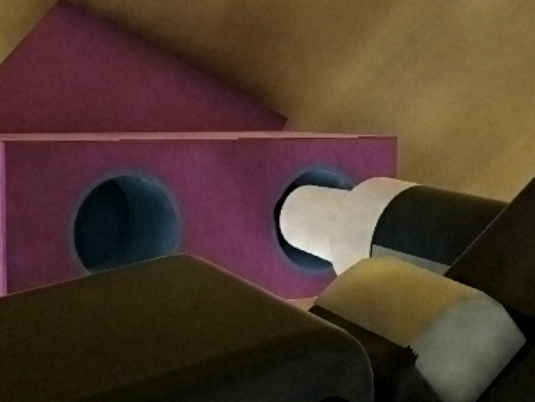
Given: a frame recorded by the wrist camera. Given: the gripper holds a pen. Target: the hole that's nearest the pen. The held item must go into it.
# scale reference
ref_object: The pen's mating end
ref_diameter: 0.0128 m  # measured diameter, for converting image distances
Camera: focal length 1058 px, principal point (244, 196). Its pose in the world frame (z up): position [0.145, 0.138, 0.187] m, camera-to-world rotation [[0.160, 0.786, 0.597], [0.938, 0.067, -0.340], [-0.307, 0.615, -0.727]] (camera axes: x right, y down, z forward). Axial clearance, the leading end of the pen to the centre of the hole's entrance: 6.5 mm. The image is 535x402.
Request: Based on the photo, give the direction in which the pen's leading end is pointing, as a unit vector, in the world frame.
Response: [0.25, -0.84, -0.48]
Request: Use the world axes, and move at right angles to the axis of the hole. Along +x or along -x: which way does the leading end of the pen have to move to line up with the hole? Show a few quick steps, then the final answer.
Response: Move down in the image ≈ 0.6 mm, along [0.74, -0.09, 0.66]
Move farther from the camera ≈ 12.1 mm, along [0.55, 0.65, -0.53]
x: 0.6 × 0.74 + 12.1 × 0.55 = 7.1 mm
=> +x
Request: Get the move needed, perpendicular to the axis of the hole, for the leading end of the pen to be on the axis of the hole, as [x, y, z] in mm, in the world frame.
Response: [7.1, 7.8, -6.0]
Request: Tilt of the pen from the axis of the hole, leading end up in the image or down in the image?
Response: up
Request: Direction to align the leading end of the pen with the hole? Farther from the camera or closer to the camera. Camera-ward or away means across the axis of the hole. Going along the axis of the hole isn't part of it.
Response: farther
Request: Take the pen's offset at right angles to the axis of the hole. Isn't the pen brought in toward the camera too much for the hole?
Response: Yes
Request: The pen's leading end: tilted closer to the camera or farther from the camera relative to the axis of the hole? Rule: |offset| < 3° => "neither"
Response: closer
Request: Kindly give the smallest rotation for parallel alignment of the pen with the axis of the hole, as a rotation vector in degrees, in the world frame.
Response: [4, -3, 8]
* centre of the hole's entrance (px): (318, 220)
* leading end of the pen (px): (281, 210)
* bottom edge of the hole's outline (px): (310, 269)
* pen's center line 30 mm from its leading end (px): (409, 244)
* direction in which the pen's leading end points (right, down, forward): [-0.60, -0.16, 0.79]
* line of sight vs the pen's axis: 40°
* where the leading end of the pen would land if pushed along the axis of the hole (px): (262, 206)
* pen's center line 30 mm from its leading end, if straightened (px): (389, 228)
